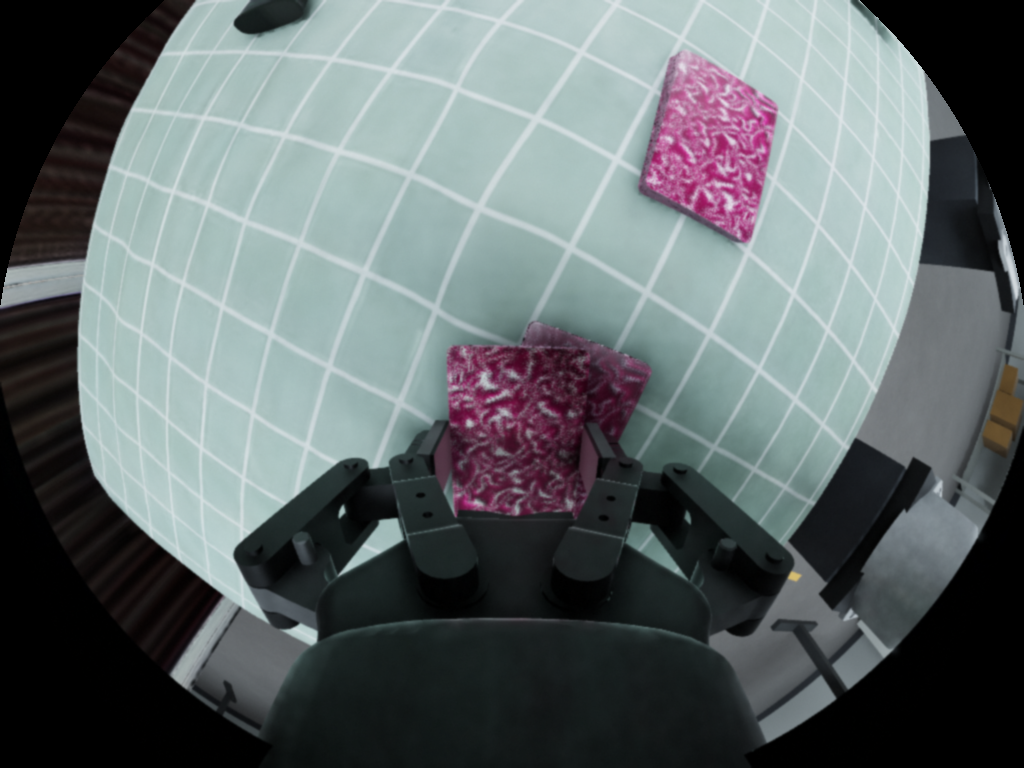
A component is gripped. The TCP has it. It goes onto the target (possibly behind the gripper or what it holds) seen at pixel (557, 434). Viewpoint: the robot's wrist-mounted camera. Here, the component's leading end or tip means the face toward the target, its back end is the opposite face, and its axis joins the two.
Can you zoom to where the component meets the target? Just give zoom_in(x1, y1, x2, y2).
zoom_in(320, 150, 770, 600)
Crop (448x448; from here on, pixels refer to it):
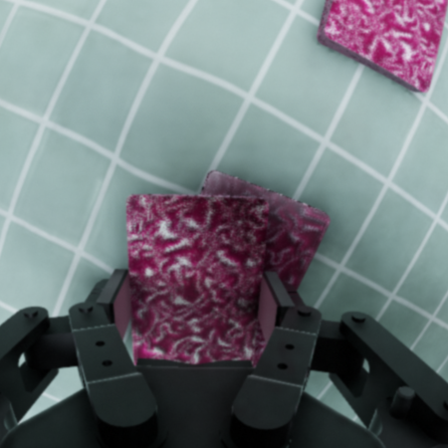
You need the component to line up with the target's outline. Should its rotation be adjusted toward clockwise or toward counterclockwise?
It should be adjusted toward clockwise.
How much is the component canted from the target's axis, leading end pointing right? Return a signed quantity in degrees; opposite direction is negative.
1
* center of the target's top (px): (236, 283)
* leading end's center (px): (194, 292)
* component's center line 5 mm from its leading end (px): (194, 297)
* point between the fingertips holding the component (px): (194, 292)
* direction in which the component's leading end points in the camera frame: [0.01, -0.27, 0.96]
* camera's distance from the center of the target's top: 16.3 cm
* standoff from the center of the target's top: 3.2 mm
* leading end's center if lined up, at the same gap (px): (237, 286)
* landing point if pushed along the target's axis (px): (194, 289)
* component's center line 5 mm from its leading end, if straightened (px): (194, 297)
